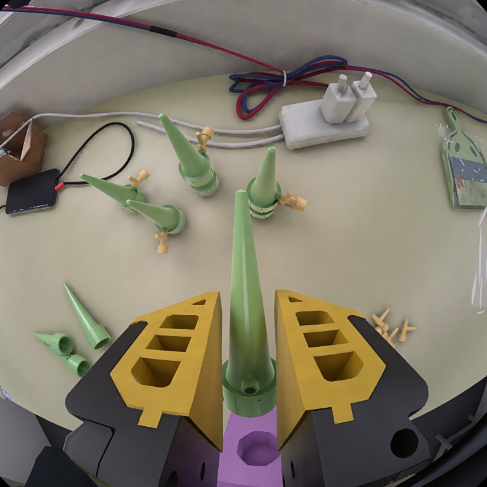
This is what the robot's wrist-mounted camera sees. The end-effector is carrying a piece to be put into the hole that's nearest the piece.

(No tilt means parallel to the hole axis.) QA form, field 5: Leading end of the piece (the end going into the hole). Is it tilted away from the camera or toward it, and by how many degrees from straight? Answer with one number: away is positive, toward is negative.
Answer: 3°
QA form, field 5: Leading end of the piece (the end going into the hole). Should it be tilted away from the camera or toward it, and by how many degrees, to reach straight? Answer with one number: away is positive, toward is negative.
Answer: -3°
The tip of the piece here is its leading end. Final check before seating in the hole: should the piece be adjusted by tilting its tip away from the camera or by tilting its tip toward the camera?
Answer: It should be adjusted by tilting its tip 3° toward the camera.
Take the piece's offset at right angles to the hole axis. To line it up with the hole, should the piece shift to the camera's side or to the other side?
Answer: the other side
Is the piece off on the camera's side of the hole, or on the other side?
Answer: the camera's side
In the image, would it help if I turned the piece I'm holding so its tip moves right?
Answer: Yes
